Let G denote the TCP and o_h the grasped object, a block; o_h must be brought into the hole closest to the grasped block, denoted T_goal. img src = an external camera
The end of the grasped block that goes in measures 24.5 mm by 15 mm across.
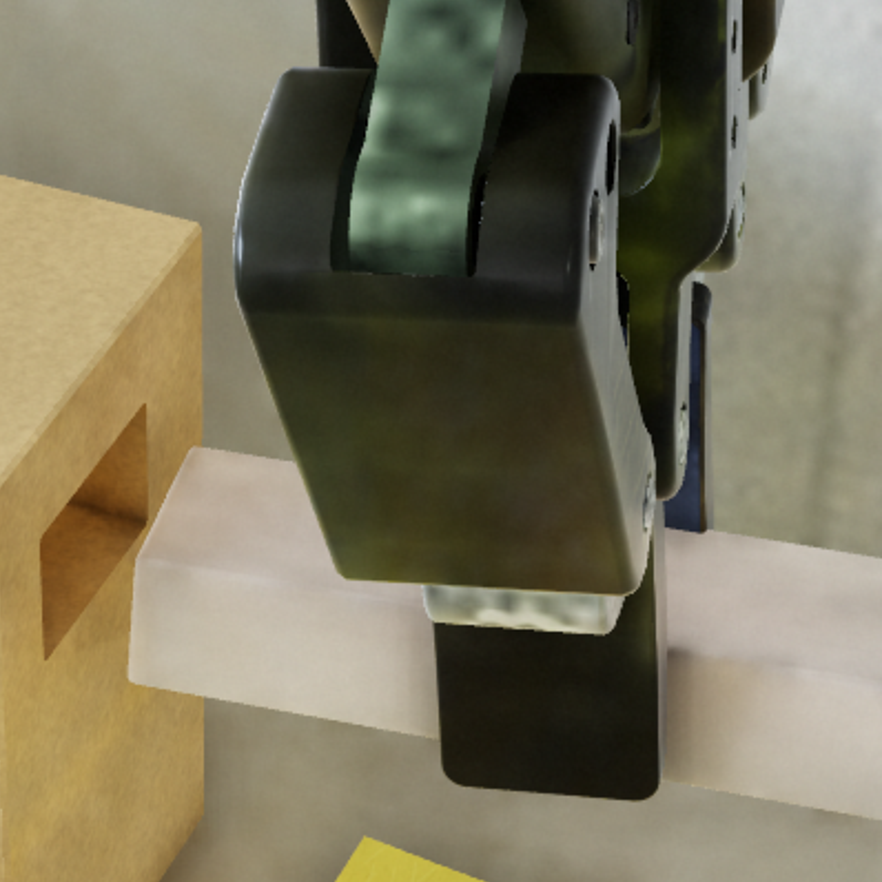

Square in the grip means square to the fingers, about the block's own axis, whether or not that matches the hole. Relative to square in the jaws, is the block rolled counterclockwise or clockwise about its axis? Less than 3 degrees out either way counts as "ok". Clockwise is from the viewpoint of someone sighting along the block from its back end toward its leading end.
clockwise

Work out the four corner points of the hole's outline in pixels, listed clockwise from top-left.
(146, 399), (148, 523), (43, 664), (39, 539)

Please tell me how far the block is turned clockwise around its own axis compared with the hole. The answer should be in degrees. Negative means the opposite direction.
8

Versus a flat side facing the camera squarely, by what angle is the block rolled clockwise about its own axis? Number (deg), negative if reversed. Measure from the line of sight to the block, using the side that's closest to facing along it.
-31

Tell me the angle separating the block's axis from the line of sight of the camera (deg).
80

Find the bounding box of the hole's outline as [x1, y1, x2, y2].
[39, 399, 148, 664]

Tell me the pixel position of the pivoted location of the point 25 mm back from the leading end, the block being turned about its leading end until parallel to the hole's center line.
(388, 624)

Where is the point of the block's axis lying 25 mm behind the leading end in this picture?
(401, 604)

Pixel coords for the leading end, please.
(158, 561)

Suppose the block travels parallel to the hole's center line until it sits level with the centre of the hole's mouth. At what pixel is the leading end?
(95, 545)

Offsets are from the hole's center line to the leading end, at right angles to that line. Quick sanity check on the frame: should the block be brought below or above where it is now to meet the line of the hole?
Above

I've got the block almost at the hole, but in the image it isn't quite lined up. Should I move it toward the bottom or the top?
top

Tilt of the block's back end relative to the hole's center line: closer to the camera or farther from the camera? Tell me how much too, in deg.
10 degrees farther

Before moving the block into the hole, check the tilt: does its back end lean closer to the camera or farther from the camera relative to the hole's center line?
farther

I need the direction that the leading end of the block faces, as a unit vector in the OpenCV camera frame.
[-0.97, -0.18, 0.17]

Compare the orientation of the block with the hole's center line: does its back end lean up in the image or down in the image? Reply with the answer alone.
up

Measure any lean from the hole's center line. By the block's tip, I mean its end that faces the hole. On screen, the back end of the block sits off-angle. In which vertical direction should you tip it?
Down

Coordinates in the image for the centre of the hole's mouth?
(95, 530)

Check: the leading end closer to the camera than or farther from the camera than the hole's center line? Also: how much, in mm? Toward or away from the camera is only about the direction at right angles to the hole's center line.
1.2 mm farther
